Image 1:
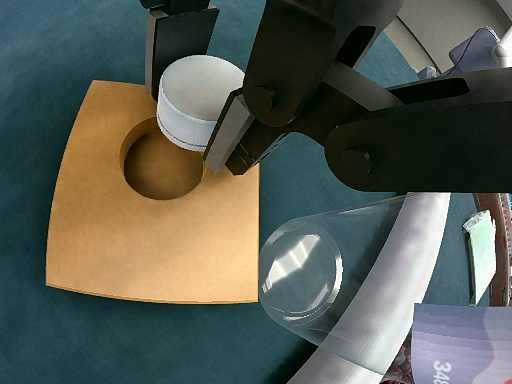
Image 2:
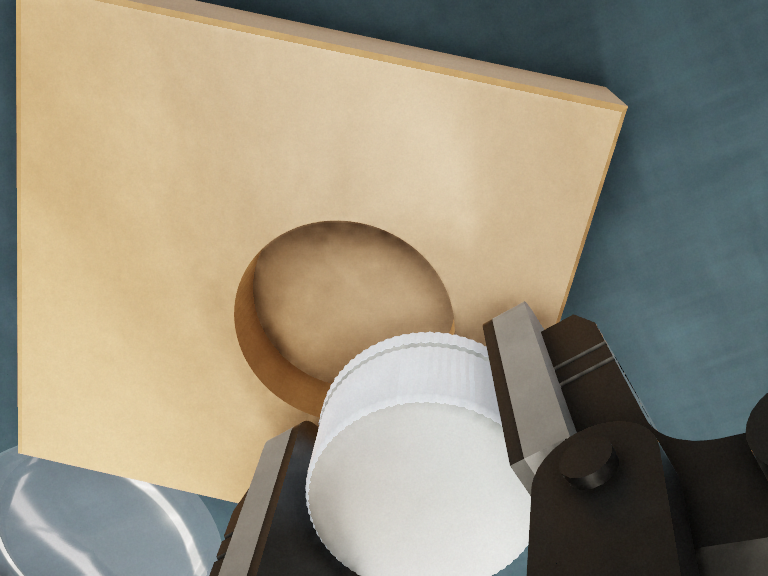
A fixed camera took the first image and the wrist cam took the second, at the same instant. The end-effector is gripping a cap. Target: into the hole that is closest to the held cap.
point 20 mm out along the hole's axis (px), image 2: (318, 393)
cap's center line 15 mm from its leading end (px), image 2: (429, 490)
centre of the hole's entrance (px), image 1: (164, 154)
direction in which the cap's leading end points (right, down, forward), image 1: [-0.39, 0.32, 0.87]
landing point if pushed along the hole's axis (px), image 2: (429, 406)
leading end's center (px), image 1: (199, 115)
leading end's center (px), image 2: (427, 426)
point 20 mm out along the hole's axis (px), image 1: (165, 127)
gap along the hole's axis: 5.8 mm
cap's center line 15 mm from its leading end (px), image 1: (207, 88)
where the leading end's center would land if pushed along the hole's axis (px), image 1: (196, 123)
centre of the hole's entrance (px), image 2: (342, 326)

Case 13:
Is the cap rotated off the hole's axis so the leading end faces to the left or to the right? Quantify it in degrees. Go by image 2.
left, 4 degrees

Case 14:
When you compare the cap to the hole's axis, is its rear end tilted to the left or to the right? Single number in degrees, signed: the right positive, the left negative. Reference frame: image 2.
4

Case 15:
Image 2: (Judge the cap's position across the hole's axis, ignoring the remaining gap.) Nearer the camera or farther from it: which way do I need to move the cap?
Nearer the camera.

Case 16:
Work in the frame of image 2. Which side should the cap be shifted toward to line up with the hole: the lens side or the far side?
the lens side
